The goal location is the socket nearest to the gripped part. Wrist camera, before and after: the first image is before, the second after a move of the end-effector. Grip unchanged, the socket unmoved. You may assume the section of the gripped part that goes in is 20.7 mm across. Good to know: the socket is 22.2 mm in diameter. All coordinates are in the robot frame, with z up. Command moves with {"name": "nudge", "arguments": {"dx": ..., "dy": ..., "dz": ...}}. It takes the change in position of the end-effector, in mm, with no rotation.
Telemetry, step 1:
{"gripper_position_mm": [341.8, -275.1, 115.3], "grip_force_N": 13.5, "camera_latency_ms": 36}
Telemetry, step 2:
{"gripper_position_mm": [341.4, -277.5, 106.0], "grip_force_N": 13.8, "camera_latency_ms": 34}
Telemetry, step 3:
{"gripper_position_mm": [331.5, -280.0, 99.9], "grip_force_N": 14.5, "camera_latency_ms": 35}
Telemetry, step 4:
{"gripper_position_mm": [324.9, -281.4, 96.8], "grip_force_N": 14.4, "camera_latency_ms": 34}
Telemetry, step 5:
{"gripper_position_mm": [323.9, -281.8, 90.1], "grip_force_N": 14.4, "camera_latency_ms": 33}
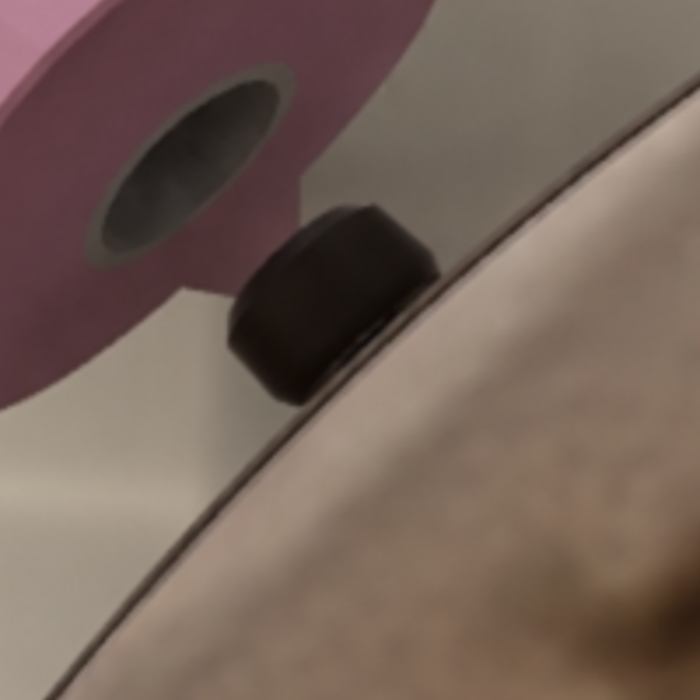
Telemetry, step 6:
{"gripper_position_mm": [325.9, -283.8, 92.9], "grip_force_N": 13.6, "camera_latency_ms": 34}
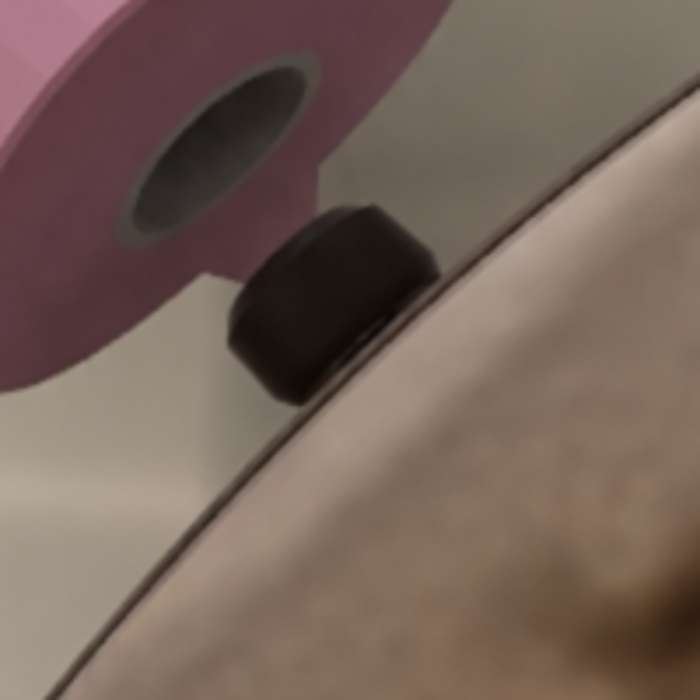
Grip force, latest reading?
13.6 N
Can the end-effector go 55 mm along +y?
{"name": "nudge", "arguments": {"dx": 0.0, "dy": 55.0, "dz": 0.0}}
